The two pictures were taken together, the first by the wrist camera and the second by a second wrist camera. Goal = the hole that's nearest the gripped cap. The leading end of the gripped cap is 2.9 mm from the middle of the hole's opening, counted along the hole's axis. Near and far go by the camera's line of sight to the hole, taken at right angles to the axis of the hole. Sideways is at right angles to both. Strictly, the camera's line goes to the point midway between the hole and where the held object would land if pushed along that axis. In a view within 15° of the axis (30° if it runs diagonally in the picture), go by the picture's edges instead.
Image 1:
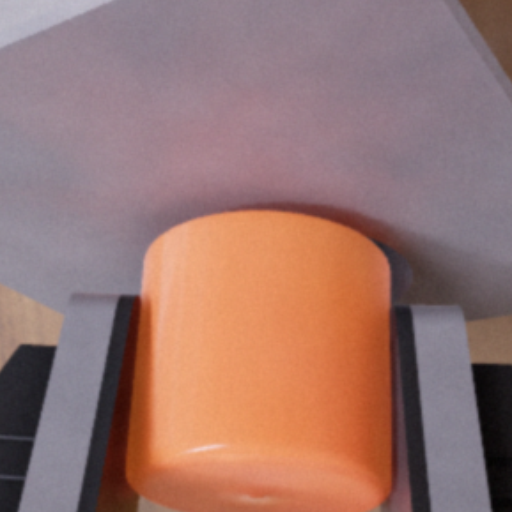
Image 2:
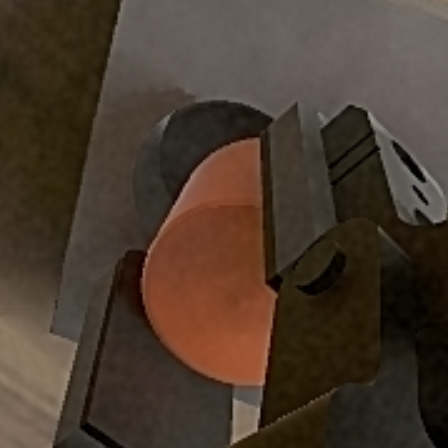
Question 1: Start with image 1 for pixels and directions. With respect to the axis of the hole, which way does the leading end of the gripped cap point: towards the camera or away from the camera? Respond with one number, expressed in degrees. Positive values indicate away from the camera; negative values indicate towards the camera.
+3
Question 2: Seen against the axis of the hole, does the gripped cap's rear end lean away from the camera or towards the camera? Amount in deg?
3 deg towards
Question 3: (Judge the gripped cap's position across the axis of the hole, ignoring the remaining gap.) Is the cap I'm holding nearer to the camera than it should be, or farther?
It's nearer than it should be.
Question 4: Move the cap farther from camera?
Yes
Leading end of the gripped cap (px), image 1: [266, 272]
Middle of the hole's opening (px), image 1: [292, 278]
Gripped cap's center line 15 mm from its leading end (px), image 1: [260, 400]
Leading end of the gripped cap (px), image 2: [268, 224]
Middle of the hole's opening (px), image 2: [221, 191]
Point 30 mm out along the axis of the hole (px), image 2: [169, 267]
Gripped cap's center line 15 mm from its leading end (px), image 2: [253, 267]
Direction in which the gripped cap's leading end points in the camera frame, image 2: [0.22, -0.44, 0.87]
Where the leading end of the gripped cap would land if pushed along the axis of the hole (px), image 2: [271, 218]
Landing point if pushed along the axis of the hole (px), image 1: [267, 248]
